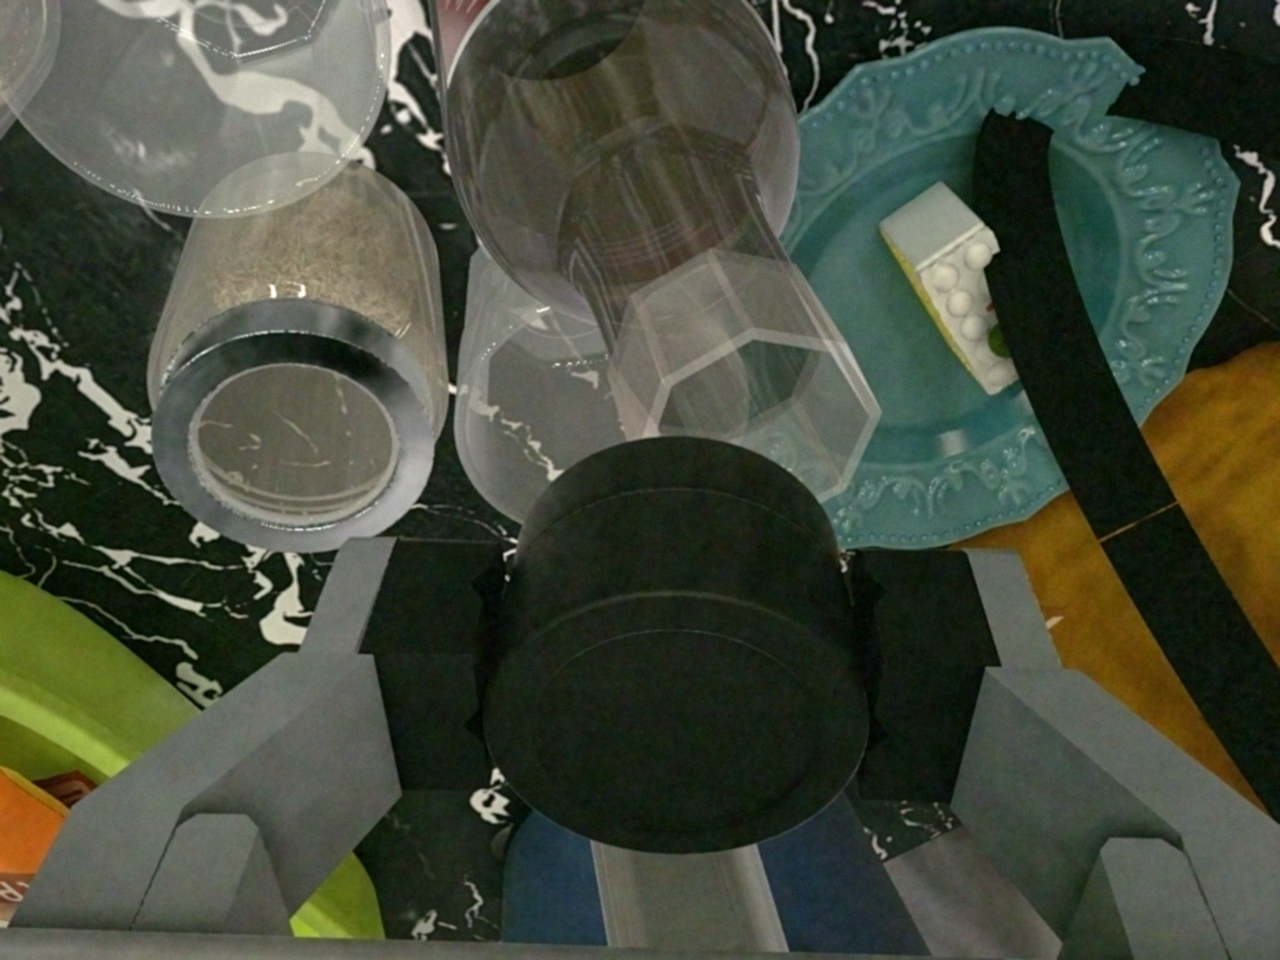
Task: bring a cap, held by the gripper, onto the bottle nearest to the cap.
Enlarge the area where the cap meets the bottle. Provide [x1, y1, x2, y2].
[450, 130, 1150, 830]
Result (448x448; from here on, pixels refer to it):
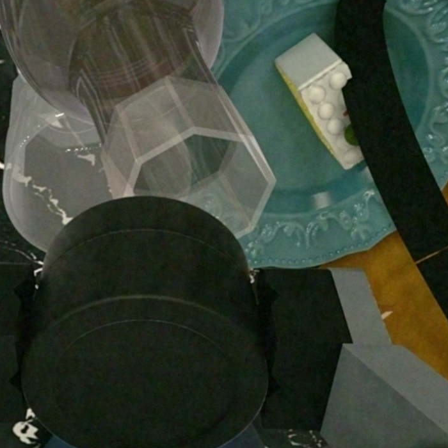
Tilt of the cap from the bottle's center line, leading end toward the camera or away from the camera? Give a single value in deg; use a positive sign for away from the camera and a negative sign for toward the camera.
6
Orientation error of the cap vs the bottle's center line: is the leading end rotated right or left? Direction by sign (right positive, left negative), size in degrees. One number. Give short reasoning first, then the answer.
Leading end at (145, 280)
20 mm back along its center line: (143, 372)
If it were straight, that would be at (174, 374)
The difference has a component of 27.2 px left
At about 7.17 px/mm, that's 27.2 / 7.17 = 3.8 mm
Its rear end leans asin(3.8 / 20) = 11° that way, so its leading end points right
Final answer: 11
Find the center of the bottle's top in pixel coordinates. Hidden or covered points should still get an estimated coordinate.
(197, 196)
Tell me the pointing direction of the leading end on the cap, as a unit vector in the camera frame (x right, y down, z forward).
[0.04, -0.57, 0.82]
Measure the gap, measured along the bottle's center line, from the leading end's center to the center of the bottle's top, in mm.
16.7 mm
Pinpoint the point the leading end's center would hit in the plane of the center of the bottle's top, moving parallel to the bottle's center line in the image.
(126, 219)
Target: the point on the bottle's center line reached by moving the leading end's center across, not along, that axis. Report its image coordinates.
(224, 255)
